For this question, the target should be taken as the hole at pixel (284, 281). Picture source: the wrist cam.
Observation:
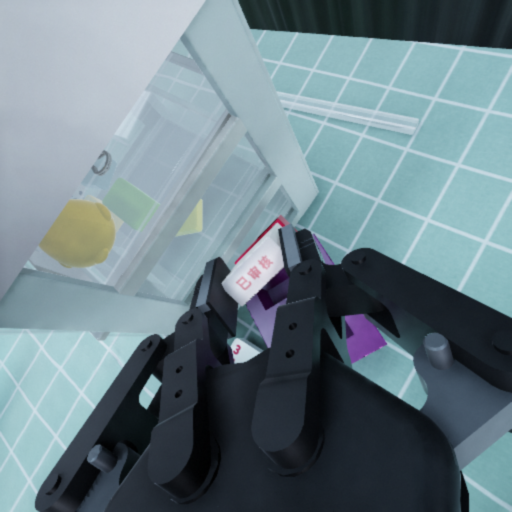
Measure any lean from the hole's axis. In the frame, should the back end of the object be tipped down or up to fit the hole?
up

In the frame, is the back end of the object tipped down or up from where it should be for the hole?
down

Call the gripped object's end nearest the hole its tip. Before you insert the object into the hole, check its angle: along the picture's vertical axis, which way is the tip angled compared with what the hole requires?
Up

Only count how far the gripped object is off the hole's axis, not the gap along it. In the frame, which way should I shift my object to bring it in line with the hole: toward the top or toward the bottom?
bottom

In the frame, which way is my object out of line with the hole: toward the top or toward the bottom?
top

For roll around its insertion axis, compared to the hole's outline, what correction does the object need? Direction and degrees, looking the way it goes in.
Clockwise 11°

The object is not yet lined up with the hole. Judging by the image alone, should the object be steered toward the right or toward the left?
Toward the right

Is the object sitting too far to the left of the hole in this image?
Yes

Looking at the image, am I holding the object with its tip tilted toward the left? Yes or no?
Yes

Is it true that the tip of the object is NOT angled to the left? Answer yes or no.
no

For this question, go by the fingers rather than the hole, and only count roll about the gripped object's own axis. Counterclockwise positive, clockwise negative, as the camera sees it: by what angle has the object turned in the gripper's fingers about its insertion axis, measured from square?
20°

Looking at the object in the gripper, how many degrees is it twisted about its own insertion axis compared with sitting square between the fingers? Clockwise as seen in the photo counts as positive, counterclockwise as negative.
-20°

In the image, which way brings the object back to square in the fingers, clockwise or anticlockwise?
clockwise
